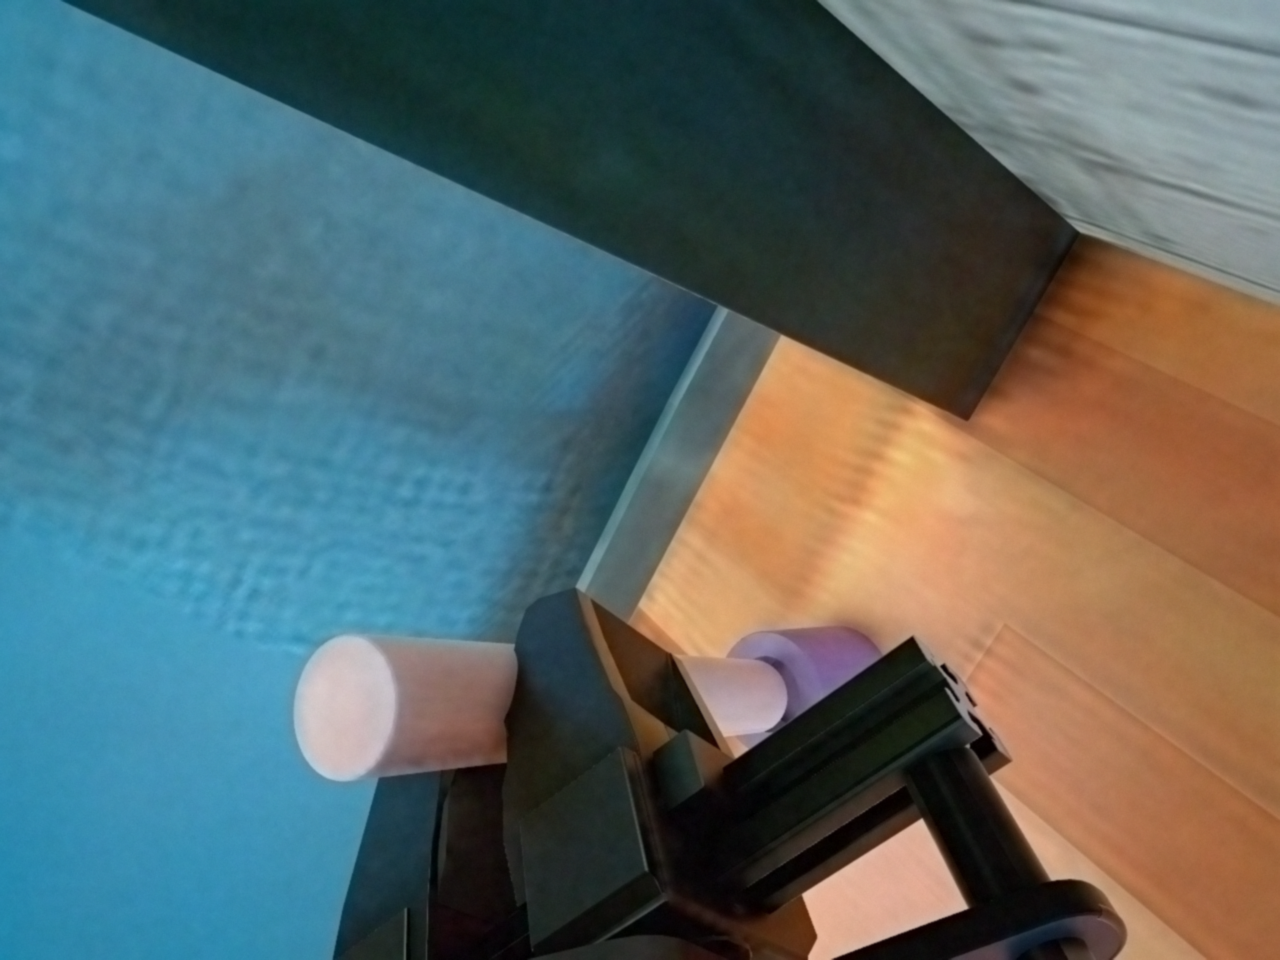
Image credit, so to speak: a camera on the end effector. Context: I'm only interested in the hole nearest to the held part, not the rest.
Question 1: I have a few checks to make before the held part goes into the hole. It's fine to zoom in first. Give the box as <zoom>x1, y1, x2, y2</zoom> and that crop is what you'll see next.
<zoom>640, 610, 850, 820</zoom>
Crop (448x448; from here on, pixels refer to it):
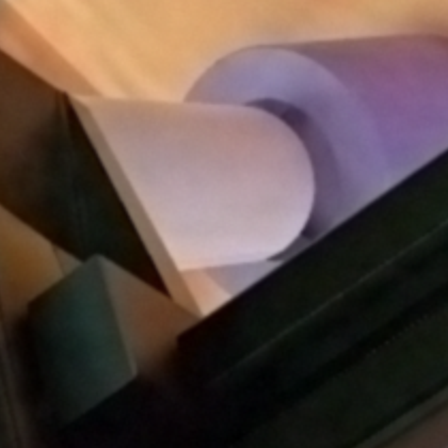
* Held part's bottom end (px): (243, 183)
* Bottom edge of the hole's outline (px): (286, 261)
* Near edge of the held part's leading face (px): (314, 172)
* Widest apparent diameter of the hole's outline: 165 px
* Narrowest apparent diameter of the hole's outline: 130 px
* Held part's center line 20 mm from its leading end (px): (162, 185)
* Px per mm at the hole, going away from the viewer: 8.0
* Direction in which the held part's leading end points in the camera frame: [0.48, 0.19, 0.86]
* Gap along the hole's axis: 5.3 mm
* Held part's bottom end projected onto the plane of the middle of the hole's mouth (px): (273, 178)
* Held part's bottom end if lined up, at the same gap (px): (241, 184)
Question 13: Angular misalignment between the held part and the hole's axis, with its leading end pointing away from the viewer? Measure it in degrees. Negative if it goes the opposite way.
14
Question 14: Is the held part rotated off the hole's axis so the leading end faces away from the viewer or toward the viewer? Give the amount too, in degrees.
Away, 14 degrees
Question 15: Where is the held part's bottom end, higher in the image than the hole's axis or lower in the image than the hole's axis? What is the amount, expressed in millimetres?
0.0 mm
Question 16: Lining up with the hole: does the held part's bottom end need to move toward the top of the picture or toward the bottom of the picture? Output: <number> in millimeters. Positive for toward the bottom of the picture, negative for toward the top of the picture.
0.0
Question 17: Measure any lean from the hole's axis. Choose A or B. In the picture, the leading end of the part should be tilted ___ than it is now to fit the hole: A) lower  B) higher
B
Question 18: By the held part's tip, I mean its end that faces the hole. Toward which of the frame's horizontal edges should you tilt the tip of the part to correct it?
Toward the top edge
